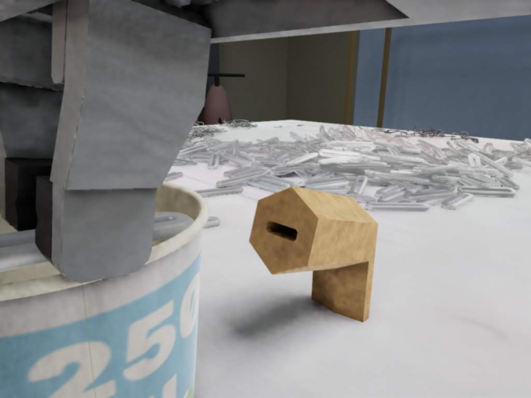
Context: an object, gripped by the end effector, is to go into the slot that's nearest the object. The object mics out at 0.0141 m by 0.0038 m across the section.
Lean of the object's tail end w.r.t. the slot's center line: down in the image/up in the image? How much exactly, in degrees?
Down, 11 degrees

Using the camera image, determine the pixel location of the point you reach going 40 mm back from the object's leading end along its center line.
(34, 246)

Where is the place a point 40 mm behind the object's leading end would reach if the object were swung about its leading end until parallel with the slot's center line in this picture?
(38, 211)

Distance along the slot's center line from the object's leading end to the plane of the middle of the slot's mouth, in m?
0.0443 m

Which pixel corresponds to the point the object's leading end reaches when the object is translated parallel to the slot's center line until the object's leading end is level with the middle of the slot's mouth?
(282, 225)

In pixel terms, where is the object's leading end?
(189, 220)

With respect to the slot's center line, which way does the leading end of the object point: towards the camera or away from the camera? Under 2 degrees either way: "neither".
Towards

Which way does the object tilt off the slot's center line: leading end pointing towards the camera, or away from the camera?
Towards

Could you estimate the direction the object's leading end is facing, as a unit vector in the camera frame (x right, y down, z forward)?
[0.69, -0.10, 0.72]

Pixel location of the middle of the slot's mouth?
(281, 230)

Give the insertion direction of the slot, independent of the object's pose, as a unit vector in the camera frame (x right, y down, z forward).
[0.64, 0.09, 0.76]
